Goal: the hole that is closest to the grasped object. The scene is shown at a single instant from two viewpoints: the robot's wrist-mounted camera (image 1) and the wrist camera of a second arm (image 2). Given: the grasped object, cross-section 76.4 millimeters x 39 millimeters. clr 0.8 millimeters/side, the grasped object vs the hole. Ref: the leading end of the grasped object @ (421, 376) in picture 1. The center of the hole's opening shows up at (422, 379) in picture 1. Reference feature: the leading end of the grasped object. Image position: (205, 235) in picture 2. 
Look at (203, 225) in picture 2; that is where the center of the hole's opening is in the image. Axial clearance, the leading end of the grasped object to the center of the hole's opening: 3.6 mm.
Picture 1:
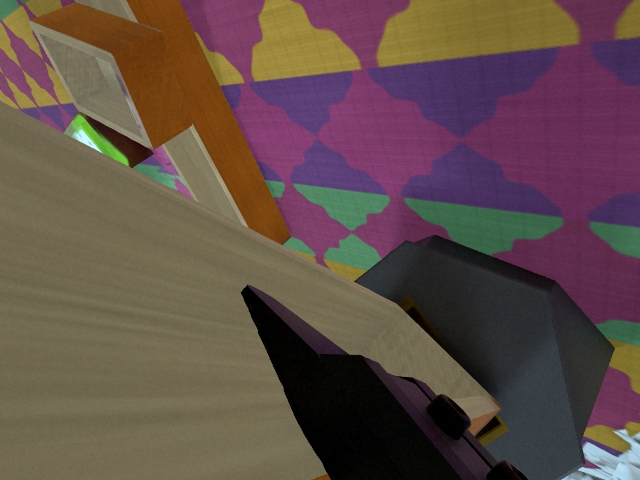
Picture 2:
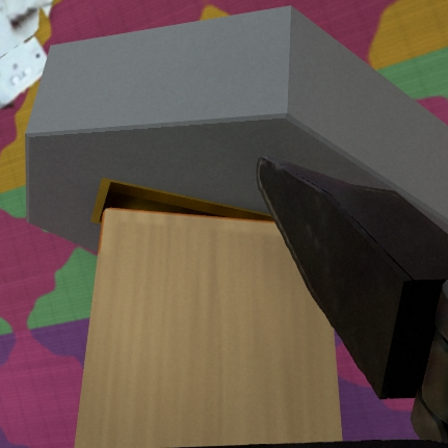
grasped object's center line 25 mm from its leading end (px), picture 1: (407, 375)
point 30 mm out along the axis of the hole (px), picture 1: (409, 382)
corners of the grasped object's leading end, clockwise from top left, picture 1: (397, 304), (502, 406), (449, 461), (353, 351)
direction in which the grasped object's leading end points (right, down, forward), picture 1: [0.47, 0.29, 0.84]
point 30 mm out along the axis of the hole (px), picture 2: (195, 302)
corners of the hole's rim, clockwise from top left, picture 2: (110, 181), (330, 229), (284, 263), (98, 222)
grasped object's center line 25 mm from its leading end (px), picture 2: (204, 300)
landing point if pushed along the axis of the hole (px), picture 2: (206, 227)
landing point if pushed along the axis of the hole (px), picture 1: (422, 376)

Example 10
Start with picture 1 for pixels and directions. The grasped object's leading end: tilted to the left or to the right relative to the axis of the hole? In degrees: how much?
3° right

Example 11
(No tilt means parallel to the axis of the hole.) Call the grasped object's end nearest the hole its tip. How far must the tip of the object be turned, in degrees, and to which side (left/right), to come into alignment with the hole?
3 degrees, left

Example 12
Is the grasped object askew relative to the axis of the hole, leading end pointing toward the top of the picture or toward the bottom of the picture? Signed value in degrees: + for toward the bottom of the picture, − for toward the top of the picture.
3

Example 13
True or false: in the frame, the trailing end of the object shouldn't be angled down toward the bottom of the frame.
False

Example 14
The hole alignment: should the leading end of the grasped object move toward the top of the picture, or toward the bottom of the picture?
down

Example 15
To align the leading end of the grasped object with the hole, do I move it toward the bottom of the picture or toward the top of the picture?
down

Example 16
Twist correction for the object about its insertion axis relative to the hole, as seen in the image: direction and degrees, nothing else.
clockwise 10°

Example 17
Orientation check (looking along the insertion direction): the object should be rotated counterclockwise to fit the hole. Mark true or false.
False
